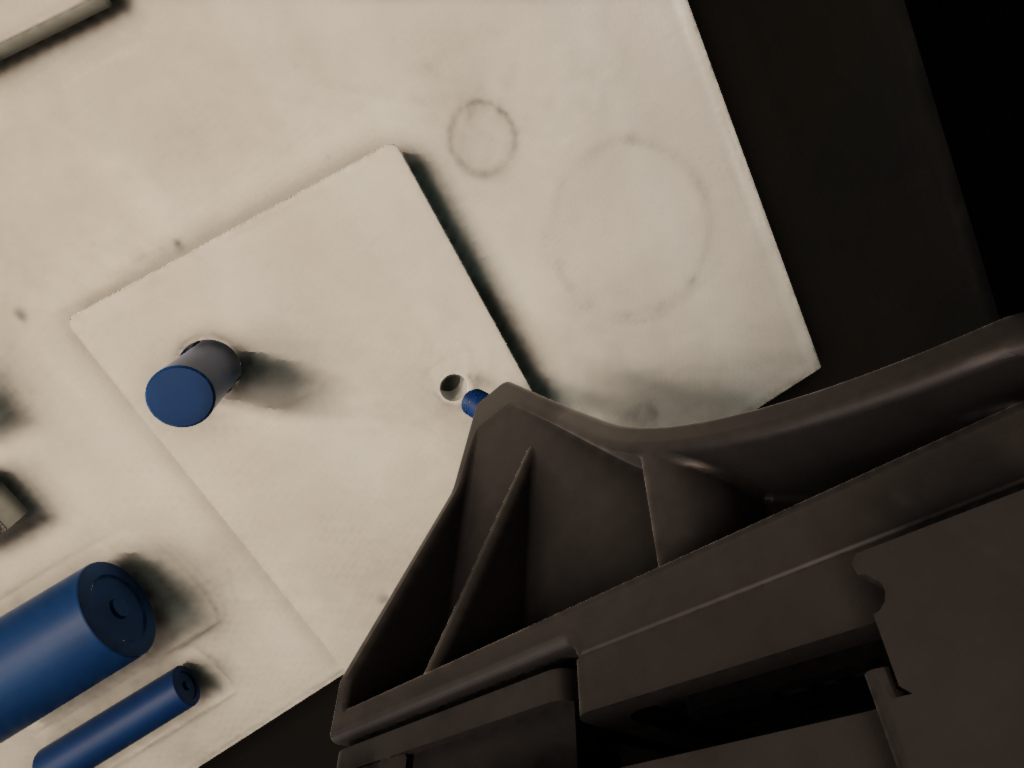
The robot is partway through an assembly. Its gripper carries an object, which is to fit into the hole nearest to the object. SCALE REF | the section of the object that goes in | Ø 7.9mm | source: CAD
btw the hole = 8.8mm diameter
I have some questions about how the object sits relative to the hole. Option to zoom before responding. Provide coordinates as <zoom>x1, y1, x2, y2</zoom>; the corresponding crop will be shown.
<zoom>410, 330, 510, 430</zoom>
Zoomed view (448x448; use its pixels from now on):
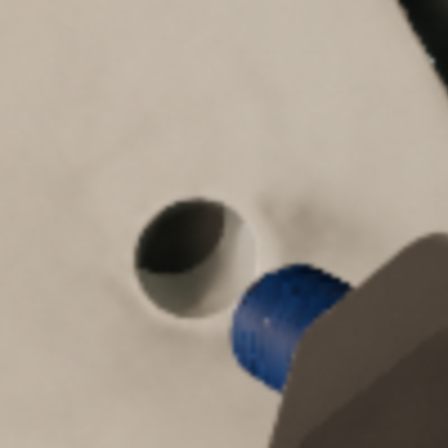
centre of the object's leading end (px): [288, 323]
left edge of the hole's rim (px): [136, 262]
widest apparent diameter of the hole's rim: 122 px
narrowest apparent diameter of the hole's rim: 115 px
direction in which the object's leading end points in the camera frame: [-0.45, -0.20, 0.87]
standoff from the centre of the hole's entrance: 33 mm
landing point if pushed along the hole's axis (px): [200, 211]
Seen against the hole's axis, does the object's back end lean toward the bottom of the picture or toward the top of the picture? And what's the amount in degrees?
Can't tell exactly from this view: probably between 23° up and 12° down. A closer look or another angle would help.
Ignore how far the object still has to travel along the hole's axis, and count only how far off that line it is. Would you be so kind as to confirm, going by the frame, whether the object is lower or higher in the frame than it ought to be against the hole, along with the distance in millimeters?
Higher, 4 mm
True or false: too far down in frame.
False
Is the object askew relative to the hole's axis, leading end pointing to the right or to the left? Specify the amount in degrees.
Can't tell exactly from this view: probably between 32° left and 2° right. A closer look or another angle would help.
